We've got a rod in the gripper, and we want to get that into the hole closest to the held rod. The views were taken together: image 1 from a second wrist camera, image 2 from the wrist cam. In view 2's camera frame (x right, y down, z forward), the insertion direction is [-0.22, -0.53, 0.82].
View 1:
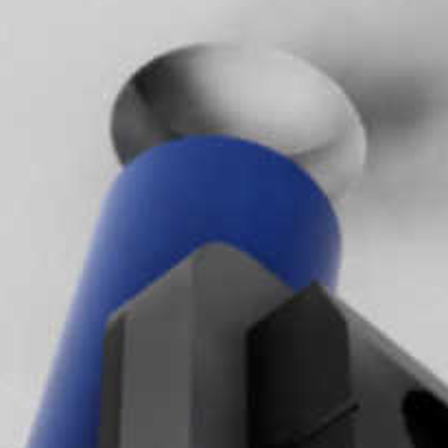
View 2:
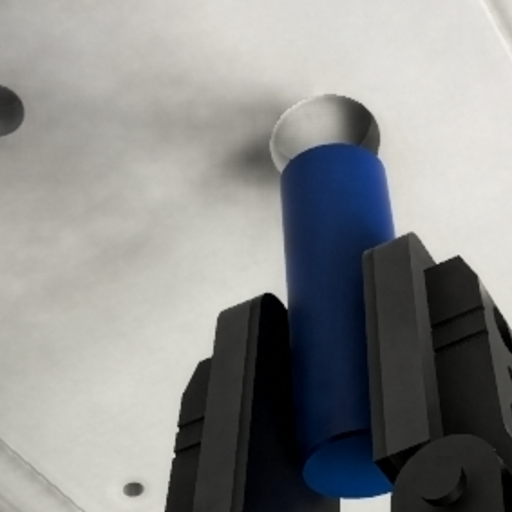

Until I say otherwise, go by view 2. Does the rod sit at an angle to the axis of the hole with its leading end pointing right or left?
Right

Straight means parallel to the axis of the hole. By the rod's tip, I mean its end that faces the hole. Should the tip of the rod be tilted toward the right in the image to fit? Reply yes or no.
no

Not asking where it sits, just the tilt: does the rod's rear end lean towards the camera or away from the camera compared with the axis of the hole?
Away

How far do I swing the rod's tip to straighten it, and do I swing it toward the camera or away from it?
12.0°, away from the camera

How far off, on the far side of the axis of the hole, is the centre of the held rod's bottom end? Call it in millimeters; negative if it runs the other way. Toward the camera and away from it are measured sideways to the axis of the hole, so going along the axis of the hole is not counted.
+0.4
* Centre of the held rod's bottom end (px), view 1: (220, 239)
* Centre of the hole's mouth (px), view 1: (237, 140)
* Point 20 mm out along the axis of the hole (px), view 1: (200, 358)
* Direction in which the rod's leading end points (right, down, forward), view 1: [0.13, -0.56, 0.82]
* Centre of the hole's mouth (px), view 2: (325, 143)
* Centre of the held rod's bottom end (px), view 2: (333, 179)
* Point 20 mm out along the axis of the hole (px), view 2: (343, 214)
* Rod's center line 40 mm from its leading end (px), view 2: (357, 403)
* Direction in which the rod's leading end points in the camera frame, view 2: [-0.15, -0.71, 0.69]
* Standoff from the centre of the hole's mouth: 9.8 mm
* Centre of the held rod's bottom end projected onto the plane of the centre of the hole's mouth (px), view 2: (324, 145)
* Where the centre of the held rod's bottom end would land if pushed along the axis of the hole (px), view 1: (237, 136)
